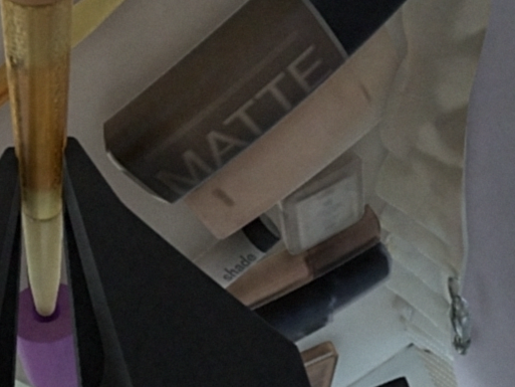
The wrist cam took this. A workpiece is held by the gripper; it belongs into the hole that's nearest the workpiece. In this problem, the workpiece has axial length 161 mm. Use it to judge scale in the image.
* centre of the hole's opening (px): (46, 310)
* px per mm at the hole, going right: 2.5
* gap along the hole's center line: 1.8 mm
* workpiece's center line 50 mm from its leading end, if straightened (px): (23, 217)
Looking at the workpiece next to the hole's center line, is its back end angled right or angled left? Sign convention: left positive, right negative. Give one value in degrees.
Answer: -3
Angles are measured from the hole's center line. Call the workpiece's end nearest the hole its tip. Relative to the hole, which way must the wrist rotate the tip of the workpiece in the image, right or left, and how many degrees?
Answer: Right, 3 degrees
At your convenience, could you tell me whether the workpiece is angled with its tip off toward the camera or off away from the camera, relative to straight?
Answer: Away
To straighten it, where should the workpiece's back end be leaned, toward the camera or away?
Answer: It should be leaned away from the camera.
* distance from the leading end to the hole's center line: 0.1 mm
